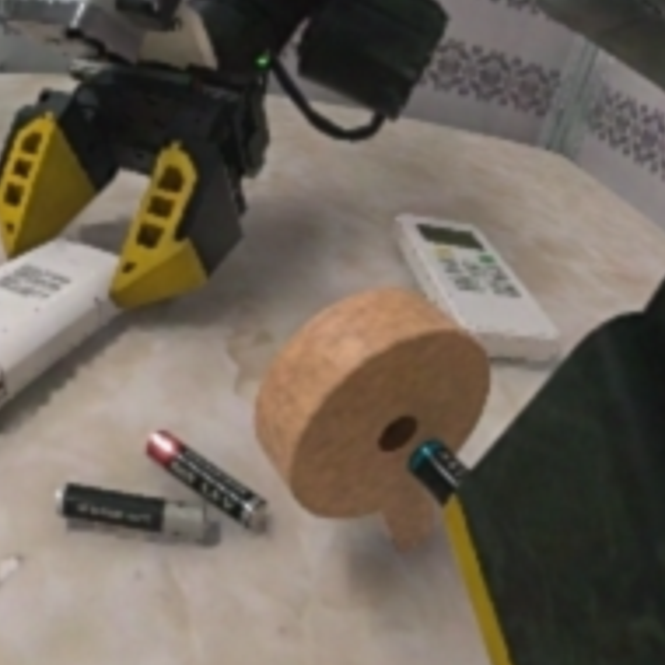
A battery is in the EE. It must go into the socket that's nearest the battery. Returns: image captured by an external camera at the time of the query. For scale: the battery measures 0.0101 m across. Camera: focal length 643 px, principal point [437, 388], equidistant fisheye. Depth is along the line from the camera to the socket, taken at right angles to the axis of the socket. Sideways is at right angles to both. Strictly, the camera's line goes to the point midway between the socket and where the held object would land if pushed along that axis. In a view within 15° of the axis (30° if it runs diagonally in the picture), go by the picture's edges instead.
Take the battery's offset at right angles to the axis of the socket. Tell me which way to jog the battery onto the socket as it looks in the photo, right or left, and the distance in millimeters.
Left, 1.2 millimeters
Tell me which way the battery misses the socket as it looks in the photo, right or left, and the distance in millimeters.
Right, 1.2 millimeters
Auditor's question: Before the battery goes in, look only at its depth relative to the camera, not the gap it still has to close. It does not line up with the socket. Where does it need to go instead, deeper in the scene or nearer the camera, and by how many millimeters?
Nearer the camera, 2.5 mm
